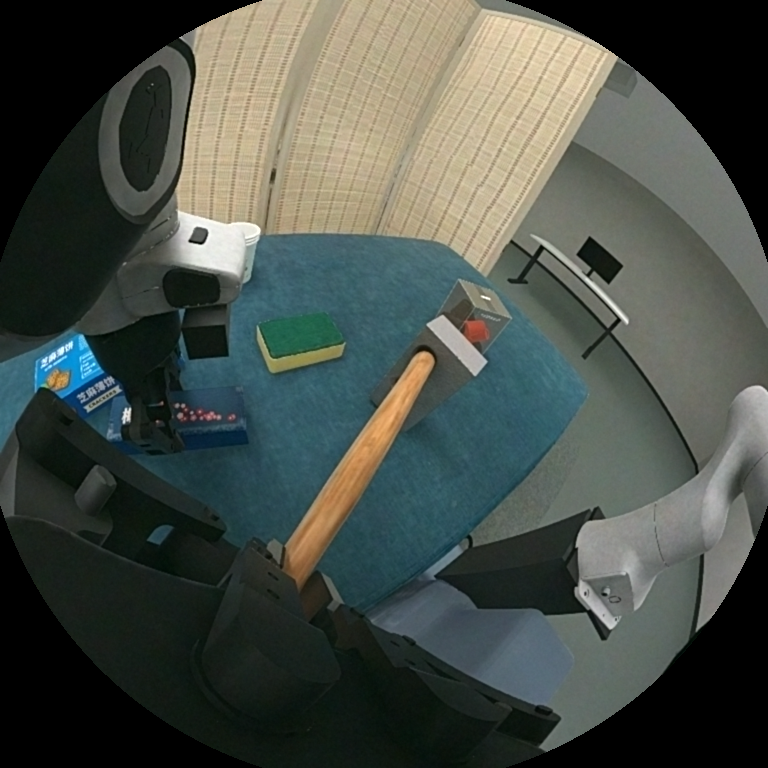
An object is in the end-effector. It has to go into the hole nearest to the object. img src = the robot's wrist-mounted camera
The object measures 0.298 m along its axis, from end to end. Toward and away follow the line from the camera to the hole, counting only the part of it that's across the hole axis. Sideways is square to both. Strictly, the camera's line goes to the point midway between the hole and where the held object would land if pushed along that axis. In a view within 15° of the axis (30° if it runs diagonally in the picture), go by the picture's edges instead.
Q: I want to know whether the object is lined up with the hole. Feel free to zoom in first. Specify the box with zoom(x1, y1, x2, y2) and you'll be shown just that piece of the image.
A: zoom(340, 300, 470, 430)
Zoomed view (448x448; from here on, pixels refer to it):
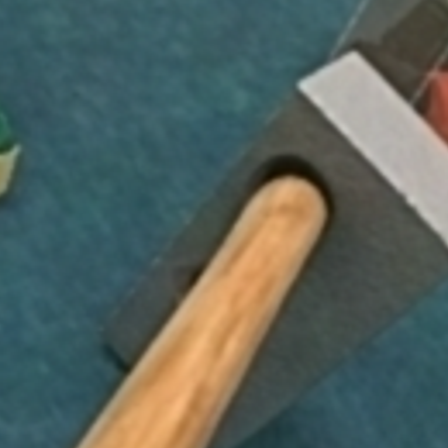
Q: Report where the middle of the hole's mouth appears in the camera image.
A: x=287, y=202
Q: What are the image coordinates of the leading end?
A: x=286, y=214
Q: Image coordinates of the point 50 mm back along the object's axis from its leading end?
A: x=234, y=299
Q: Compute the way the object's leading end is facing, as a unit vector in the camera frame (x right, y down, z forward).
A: [0.37, -0.48, 0.80]
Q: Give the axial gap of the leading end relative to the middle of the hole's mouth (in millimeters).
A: 4.2 mm
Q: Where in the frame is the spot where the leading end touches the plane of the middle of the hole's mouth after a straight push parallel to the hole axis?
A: x=293, y=208
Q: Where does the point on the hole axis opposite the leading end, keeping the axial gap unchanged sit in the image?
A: x=279, y=208
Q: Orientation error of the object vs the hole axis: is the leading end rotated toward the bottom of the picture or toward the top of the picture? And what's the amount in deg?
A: up, 10 degrees
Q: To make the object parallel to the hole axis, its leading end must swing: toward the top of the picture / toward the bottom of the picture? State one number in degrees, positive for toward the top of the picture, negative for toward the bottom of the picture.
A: -10
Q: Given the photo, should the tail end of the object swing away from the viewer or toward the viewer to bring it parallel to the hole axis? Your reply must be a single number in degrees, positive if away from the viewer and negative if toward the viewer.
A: 14
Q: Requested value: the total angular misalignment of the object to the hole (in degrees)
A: 17 degrees
